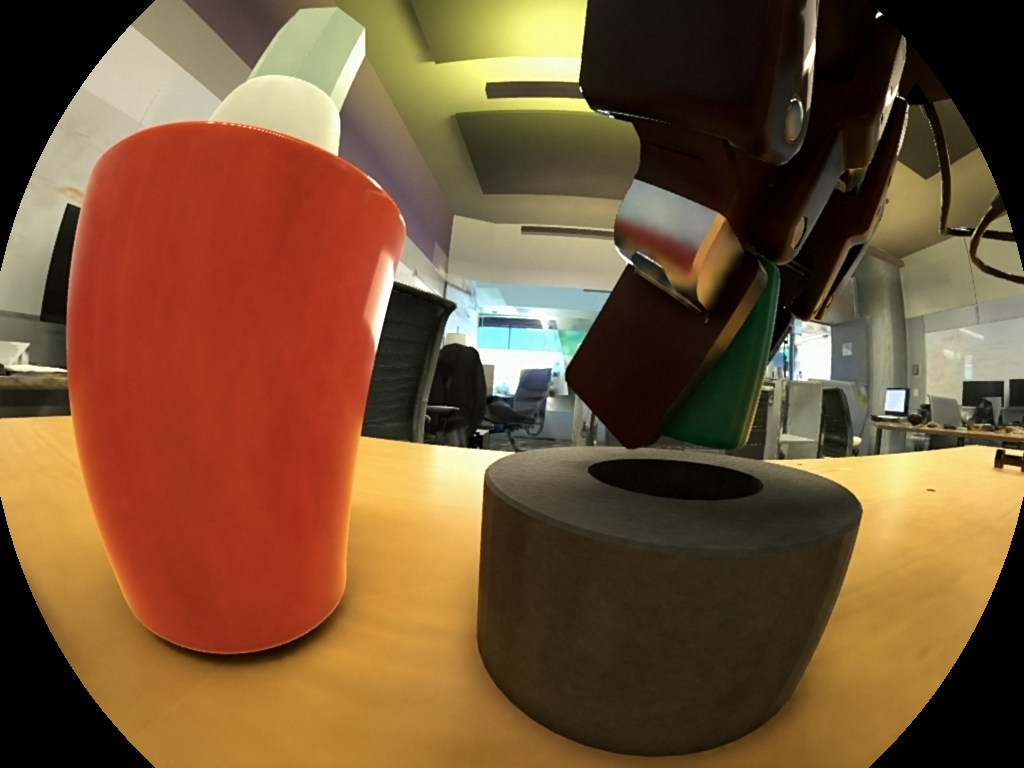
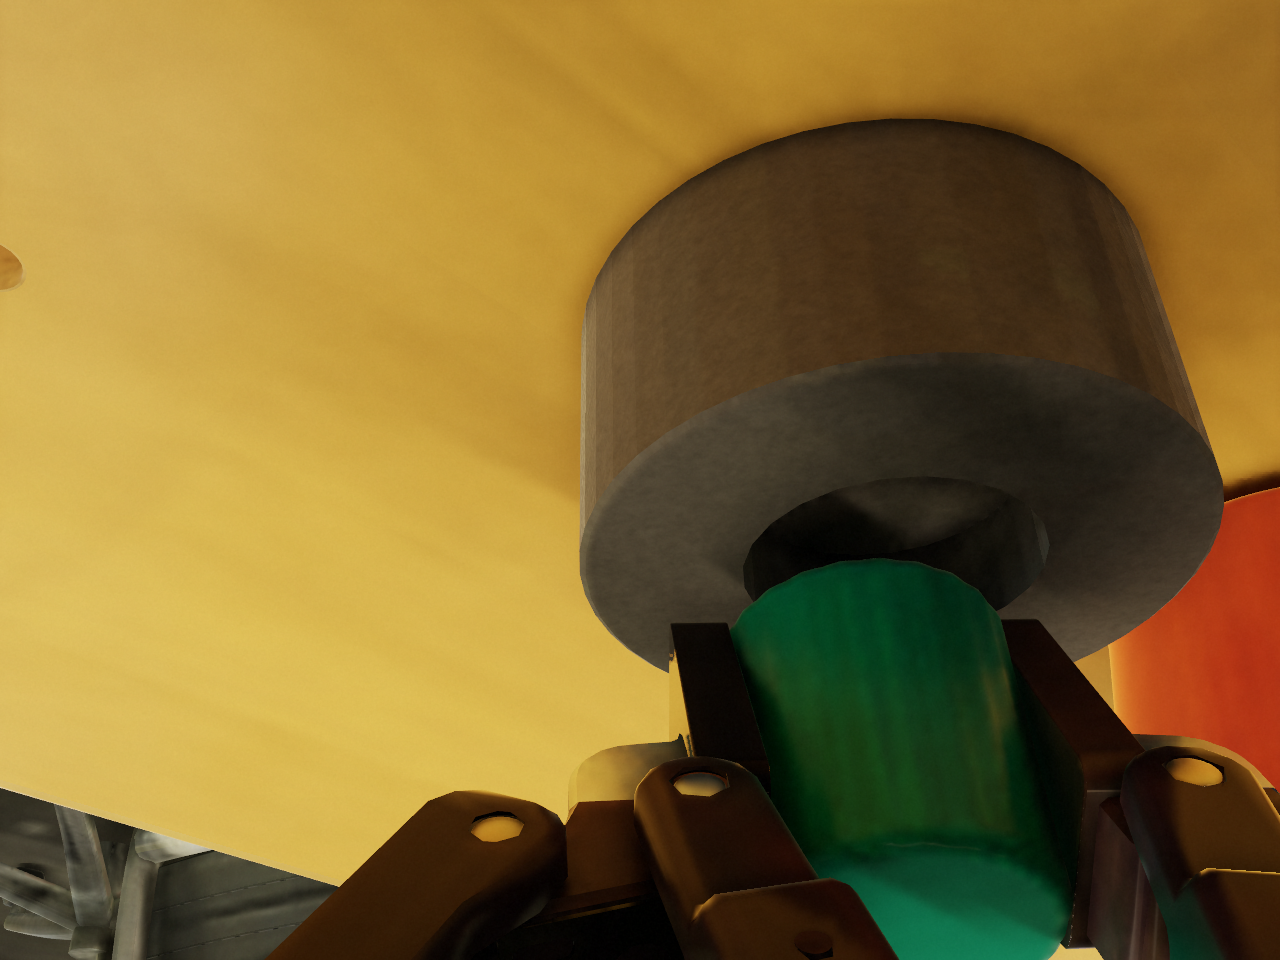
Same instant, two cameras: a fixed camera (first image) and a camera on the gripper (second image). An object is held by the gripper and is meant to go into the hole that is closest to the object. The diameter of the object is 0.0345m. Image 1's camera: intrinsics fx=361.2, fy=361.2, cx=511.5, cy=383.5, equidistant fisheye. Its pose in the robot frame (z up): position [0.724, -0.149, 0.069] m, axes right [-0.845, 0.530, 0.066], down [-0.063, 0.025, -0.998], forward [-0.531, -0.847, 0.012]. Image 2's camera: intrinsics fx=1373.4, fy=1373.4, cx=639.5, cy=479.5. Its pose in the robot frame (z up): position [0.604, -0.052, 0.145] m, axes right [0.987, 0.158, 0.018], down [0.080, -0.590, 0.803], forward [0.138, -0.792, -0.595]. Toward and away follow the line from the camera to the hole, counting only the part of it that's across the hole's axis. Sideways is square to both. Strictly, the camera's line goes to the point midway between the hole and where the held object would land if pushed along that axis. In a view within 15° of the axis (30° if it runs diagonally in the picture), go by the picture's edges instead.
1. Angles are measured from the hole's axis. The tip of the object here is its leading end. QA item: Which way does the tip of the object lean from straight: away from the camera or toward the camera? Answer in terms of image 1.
The tip leans 5° away from the camera.

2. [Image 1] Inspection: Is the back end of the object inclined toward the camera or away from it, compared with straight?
The back end is inclined 5° toward the camera.

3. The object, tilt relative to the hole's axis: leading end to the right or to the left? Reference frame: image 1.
Left

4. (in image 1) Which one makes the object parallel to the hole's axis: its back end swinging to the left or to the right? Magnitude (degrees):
12° left

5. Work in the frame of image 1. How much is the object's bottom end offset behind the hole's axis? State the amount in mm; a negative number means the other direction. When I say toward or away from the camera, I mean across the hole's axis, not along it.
6.1

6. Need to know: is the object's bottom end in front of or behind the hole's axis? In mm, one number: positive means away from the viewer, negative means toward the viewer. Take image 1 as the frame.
6.1

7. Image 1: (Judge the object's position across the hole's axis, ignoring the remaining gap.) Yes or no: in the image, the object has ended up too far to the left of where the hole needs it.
Yes

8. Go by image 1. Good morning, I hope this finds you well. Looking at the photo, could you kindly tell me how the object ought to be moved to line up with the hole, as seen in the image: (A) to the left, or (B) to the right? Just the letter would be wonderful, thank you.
B
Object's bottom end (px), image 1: (671, 425)
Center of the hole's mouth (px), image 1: (676, 475)
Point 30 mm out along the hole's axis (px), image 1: (685, 328)
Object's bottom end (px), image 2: (859, 653)
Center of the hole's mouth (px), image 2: (894, 566)
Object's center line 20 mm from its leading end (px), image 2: (884, 788)
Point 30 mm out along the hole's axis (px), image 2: (929, 795)
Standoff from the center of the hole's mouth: 9.7 mm
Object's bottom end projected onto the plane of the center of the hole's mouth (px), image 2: (850, 585)
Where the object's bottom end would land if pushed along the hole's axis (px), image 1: (667, 468)
